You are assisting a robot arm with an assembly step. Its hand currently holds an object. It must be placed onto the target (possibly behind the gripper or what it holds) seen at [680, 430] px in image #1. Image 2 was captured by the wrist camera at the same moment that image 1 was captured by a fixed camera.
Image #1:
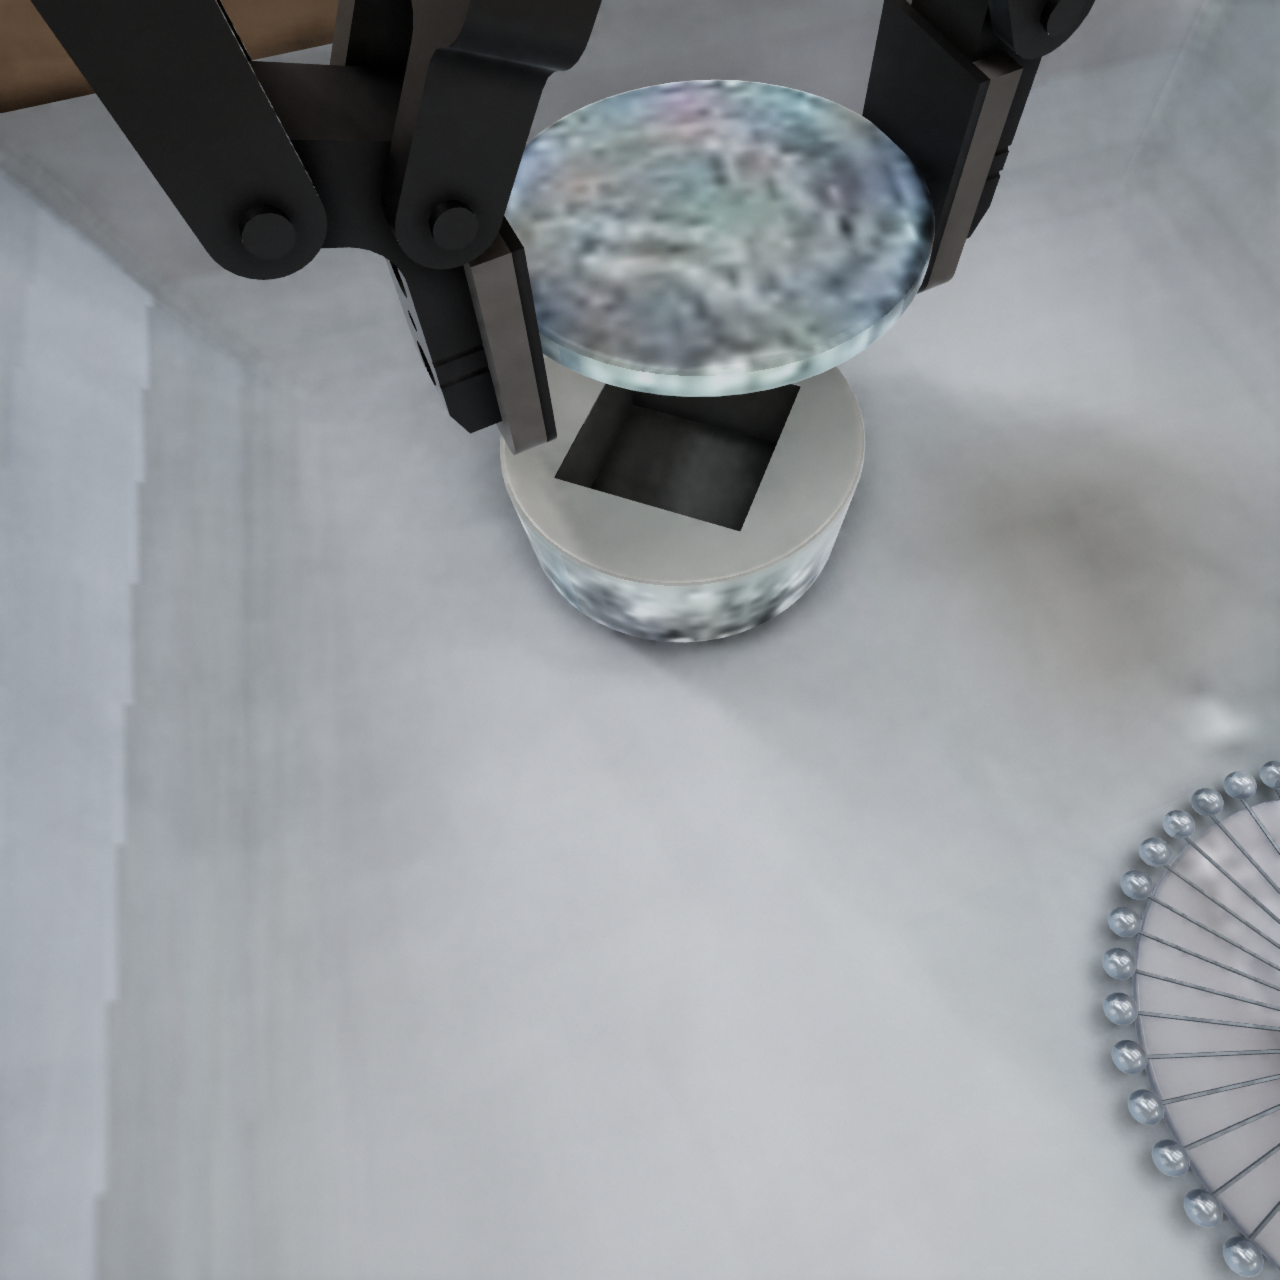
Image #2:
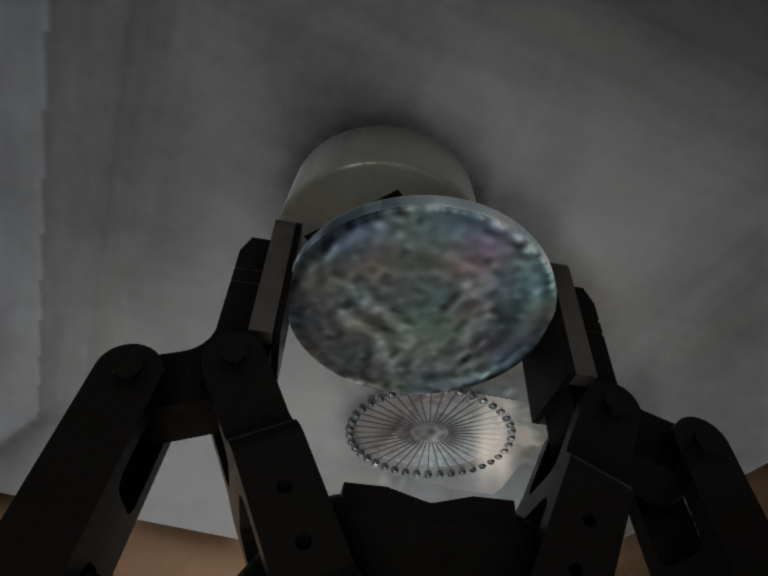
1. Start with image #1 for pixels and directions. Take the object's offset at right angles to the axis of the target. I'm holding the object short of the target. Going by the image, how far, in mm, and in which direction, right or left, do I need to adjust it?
4 mm, left
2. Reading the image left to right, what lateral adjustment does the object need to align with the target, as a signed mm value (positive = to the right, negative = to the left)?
-4 mm
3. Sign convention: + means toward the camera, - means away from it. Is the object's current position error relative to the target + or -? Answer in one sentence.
The error is -.
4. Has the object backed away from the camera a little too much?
Yes
